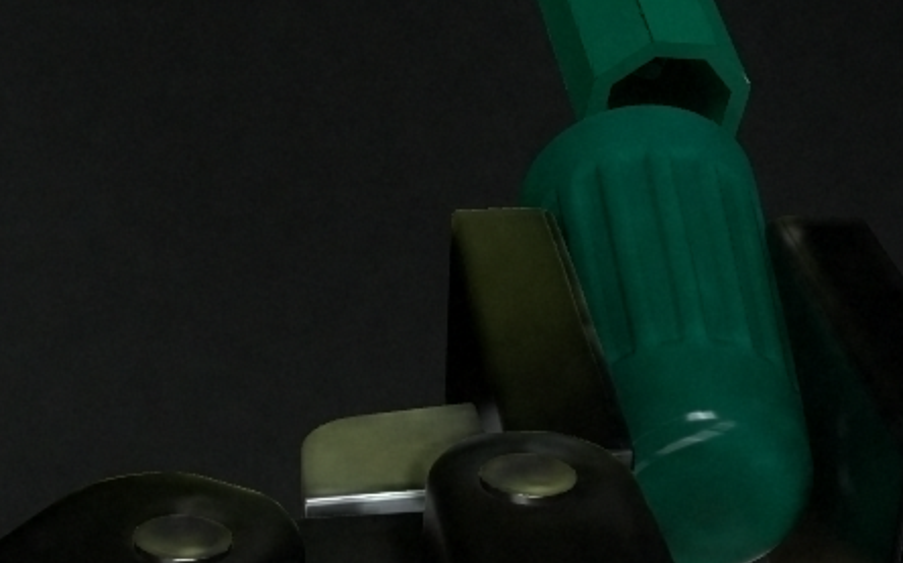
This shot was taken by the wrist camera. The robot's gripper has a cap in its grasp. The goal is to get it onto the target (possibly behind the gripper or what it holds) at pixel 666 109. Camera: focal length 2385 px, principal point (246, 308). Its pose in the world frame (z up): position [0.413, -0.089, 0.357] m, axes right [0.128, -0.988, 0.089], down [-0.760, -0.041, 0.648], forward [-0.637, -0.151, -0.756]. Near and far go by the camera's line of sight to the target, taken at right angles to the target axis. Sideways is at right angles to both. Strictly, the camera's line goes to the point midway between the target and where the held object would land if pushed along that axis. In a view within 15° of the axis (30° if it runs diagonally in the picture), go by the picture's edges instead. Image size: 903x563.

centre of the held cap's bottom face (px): (633, 201)
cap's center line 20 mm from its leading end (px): (670, 378)
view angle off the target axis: 39 deg
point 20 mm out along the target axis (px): (729, 278)
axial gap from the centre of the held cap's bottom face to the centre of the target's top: 9.5 mm
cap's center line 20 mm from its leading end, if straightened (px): (697, 385)
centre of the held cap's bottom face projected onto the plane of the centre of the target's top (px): (607, 124)
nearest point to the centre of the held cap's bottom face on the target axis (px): (694, 185)

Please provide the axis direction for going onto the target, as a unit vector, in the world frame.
[0.00, 0.00, -1.00]

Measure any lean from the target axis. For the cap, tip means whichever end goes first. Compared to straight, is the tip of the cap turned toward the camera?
No

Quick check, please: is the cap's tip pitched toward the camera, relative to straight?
No

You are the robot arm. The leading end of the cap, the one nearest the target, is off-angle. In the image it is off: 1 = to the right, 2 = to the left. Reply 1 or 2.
1

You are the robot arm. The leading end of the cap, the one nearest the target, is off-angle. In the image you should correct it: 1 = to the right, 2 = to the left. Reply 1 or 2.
2

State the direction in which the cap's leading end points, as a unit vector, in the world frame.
[-0.02, -0.10, -1.00]
